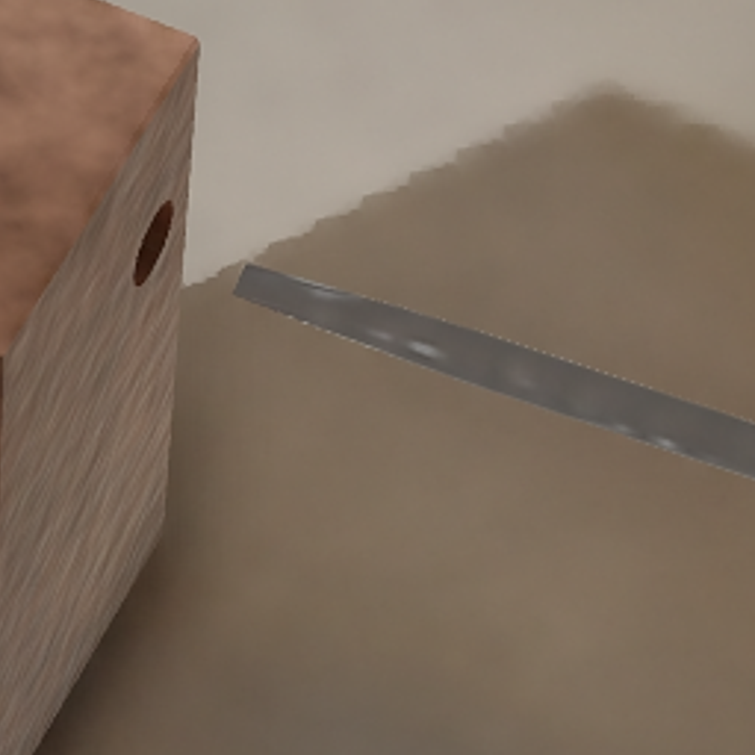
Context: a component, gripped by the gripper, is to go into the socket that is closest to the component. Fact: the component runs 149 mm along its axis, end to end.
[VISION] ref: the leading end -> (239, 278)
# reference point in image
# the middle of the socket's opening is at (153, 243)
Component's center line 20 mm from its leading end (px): (436, 345)
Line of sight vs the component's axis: 79°
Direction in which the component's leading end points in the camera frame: [-0.93, -0.32, 0.18]
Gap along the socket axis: 9.2 mm
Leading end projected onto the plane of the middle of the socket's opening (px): (152, 244)
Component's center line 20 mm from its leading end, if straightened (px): (432, 354)

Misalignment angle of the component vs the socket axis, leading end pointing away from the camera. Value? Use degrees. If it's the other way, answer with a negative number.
-1

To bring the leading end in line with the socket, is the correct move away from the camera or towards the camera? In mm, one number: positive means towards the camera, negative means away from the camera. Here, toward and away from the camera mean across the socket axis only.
-0.1

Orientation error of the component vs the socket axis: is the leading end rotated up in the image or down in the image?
Down

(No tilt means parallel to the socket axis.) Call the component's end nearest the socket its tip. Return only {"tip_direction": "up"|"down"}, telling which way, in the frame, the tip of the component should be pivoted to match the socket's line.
{"tip_direction": "up"}
